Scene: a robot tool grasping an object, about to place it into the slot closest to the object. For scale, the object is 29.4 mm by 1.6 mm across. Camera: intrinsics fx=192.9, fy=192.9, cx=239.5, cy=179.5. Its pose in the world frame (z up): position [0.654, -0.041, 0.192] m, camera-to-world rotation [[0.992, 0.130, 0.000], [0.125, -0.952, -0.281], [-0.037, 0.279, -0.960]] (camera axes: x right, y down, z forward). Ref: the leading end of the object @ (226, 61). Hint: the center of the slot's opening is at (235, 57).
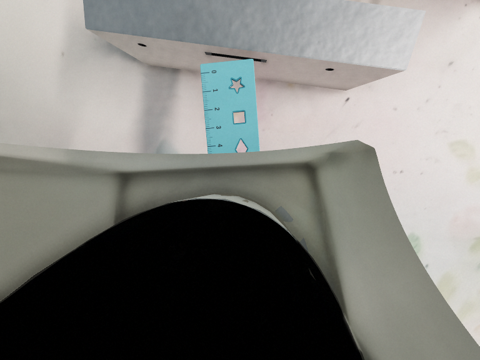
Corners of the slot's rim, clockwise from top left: (210, 52), (261, 59), (260, 61), (211, 55)
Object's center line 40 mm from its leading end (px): (232, 135)
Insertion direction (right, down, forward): [0.12, -0.95, -0.28]
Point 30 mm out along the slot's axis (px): (230, 107)
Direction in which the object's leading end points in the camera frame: [-0.08, -1.00, -0.06]
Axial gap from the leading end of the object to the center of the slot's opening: 8.4 mm
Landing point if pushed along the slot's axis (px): (228, 44)

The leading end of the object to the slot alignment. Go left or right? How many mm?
Right, 5.1 mm

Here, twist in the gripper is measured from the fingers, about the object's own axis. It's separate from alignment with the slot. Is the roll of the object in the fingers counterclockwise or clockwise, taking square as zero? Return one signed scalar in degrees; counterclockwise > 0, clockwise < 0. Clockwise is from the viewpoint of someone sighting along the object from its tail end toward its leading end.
0.5

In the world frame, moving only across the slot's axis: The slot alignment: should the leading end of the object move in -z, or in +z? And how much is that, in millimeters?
-z, 19.7 mm

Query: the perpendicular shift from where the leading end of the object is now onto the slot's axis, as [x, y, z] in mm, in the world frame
[3.0, 0.0, -19.7]

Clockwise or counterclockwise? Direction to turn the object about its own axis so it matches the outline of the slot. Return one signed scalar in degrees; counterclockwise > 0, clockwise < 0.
-0.5

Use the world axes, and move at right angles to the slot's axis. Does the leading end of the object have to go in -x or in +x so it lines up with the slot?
+x

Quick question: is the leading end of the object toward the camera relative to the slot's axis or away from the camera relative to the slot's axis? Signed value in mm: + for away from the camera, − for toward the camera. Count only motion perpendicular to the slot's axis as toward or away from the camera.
-19.2

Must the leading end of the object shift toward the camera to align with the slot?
No

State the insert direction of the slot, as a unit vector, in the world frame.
[0.00, 1.00, 0.00]

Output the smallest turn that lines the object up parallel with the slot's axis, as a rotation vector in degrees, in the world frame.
[13, 0, -12]

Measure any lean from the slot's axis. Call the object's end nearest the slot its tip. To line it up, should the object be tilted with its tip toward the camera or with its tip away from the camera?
Tilt it 14.0° with its tip toward the camera.

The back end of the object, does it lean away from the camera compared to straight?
No
